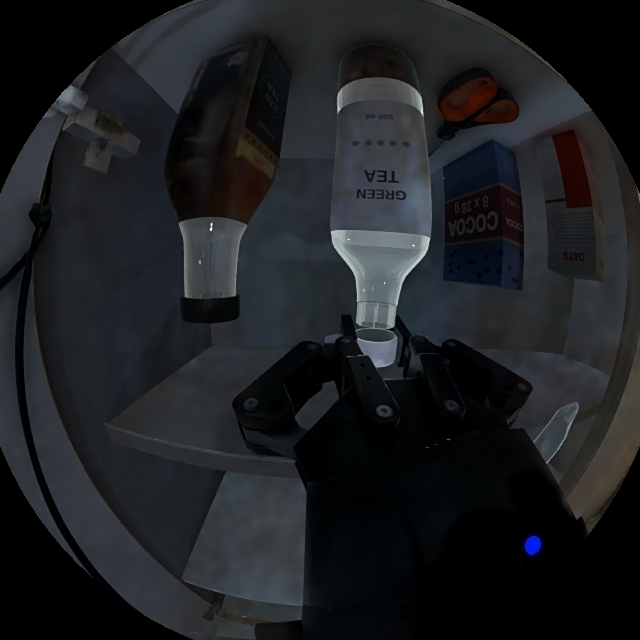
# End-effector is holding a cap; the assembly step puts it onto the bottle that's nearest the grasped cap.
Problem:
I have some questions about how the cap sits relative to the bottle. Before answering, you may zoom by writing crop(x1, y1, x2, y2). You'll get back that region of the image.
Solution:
crop(340, 300, 440, 400)
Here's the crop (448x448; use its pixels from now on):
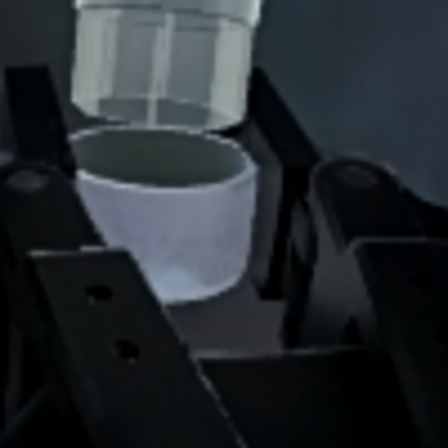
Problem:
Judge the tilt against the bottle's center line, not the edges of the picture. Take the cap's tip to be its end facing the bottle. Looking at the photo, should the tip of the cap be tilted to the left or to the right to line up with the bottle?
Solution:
To the right.
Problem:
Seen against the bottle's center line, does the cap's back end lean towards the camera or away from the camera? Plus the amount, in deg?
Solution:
5° away
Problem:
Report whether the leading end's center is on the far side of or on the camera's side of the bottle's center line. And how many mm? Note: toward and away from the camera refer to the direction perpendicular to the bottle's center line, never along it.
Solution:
Hard to tell from this view: somewhere between 4.0 mm to the camera's side and 11.0 mm to the far side. A closer look or another angle would help.
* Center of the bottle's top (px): (156, 110)
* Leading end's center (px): (155, 155)
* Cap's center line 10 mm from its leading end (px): (150, 219)
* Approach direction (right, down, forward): [0.06, -0.98, -0.19]
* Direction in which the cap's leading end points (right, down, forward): [0.00, -0.97, -0.26]
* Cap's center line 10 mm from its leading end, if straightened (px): (147, 221)
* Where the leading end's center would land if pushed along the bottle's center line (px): (160, 111)
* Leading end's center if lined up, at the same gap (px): (151, 154)
